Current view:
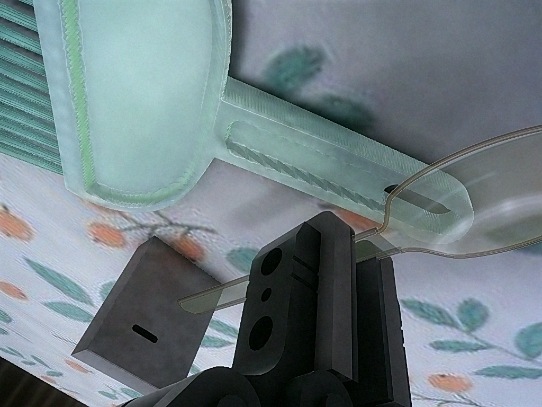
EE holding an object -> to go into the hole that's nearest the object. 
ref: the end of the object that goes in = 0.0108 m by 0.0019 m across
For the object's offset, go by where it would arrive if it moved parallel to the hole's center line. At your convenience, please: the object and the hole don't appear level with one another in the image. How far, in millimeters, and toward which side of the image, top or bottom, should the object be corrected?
Toward the bottom, 3 mm
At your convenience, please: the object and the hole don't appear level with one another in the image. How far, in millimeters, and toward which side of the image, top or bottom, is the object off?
Toward the top, 3 mm
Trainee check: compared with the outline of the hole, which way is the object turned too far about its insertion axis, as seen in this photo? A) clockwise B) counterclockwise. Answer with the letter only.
B
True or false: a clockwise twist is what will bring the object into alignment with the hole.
True
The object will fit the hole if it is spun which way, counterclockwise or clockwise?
clockwise
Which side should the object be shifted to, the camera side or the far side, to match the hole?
The camera side, 2 mm.
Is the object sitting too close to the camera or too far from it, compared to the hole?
Too far
